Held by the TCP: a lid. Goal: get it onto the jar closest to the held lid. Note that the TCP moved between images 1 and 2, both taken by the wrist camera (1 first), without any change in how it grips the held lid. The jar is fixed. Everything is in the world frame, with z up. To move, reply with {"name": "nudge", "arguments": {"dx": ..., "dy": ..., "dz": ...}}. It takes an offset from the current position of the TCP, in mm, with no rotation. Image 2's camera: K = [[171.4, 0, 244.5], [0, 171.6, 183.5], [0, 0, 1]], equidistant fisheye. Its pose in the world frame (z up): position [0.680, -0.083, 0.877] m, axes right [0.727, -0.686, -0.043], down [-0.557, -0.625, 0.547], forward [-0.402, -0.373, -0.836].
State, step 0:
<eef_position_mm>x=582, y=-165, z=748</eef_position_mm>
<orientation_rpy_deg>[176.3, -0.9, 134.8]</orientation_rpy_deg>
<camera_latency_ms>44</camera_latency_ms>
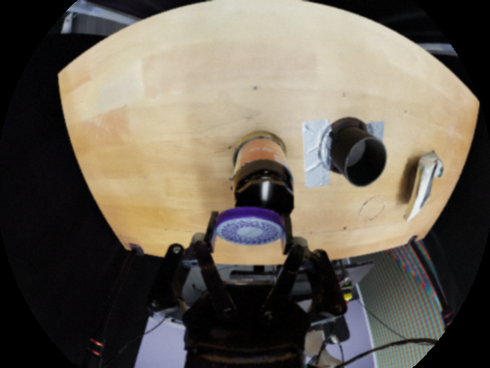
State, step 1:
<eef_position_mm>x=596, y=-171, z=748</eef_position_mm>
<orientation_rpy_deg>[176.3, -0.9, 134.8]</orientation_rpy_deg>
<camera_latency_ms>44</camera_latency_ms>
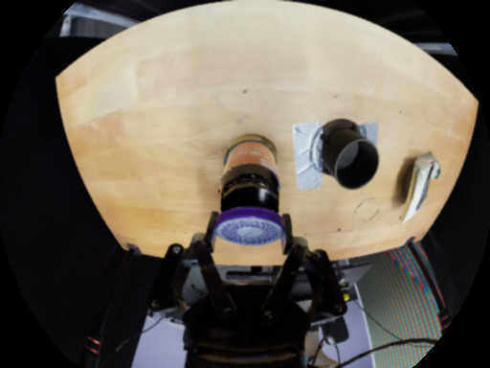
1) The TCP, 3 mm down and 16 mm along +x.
{"name": "nudge", "arguments": {"dx": 16, "dy": 0, "dz": -3}}

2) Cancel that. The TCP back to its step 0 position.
{"name": "nudge", "arguments": {"dx": -14, "dy": 6, "dz": 0}}
